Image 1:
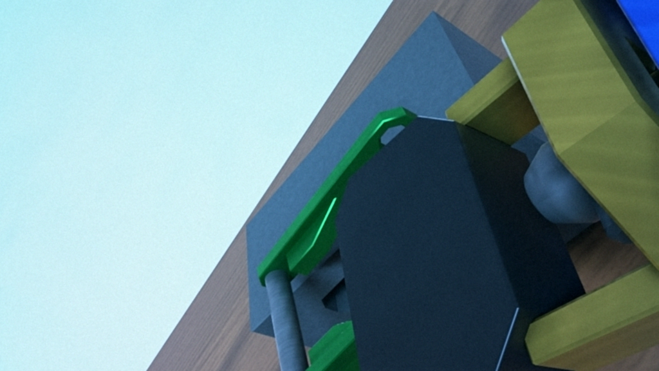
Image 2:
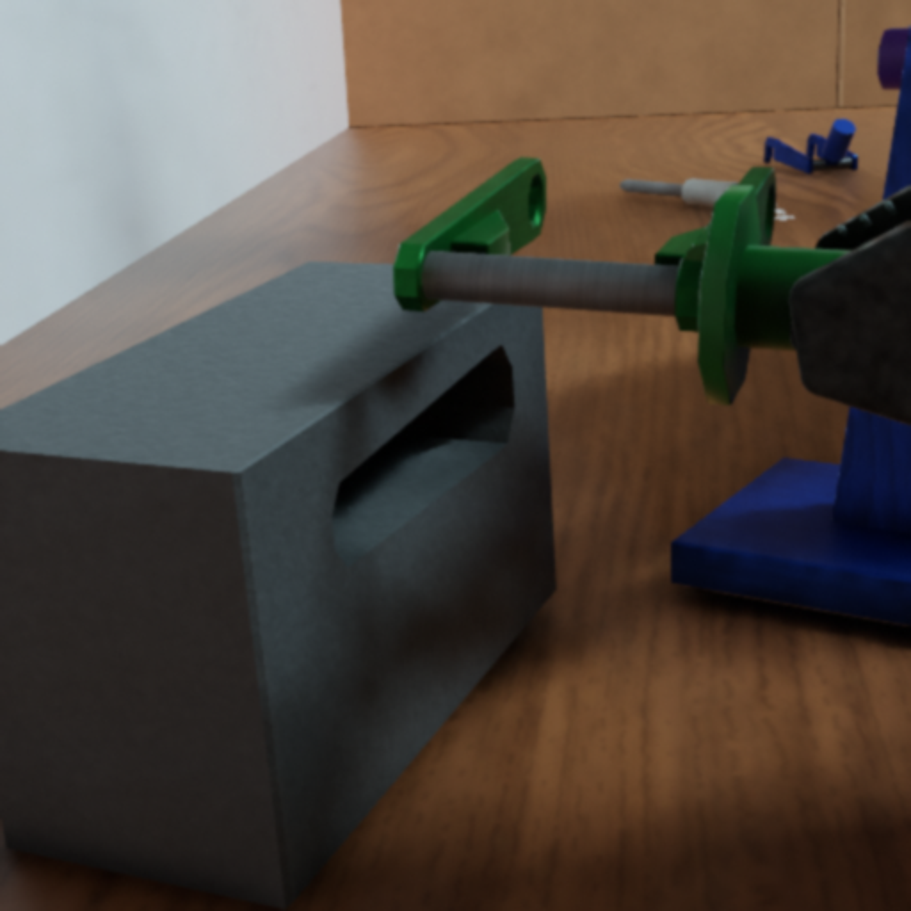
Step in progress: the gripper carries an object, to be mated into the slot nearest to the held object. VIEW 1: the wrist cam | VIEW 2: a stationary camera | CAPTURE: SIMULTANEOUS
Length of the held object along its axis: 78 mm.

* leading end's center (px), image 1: [331, 202]
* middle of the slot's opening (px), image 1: [399, 249]
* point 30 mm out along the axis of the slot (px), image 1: [423, 332]
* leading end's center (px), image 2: [466, 231]
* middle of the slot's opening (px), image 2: [434, 451]
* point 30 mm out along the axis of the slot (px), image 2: [606, 466]
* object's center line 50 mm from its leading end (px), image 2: [777, 249]
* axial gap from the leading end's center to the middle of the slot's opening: 4 mm
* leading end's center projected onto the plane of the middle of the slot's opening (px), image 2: [443, 231]
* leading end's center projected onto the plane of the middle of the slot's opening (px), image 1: [329, 191]

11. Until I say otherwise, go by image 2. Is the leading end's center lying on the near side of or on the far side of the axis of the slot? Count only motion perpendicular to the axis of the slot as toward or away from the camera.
near side

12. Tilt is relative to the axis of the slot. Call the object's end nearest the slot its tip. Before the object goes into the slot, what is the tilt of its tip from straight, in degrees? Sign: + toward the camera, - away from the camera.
+5.1°

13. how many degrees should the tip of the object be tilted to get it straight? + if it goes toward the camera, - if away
-5.1°

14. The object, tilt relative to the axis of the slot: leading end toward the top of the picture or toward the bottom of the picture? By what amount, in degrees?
up, 1.5°
